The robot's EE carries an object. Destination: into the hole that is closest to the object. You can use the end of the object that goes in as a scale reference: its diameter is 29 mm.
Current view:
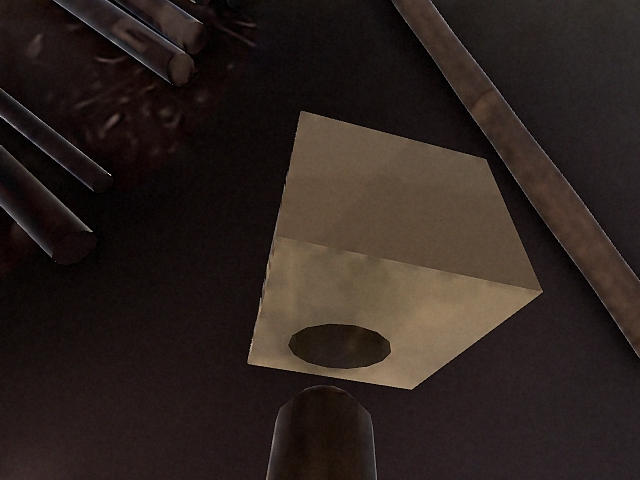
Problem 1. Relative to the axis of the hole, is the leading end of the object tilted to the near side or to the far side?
Far side

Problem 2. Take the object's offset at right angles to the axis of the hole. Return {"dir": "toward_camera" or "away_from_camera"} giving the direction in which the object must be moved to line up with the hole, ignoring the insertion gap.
{"dir": "toward_camera"}

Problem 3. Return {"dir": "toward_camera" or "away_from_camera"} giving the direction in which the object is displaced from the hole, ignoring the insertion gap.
{"dir": "away_from_camera"}
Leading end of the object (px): (324, 407)
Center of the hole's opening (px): (339, 348)
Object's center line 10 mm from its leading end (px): (323, 437)
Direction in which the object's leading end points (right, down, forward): [0.05, -0.46, 0.89]
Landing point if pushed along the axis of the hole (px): (327, 362)
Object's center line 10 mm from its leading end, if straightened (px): (323, 443)
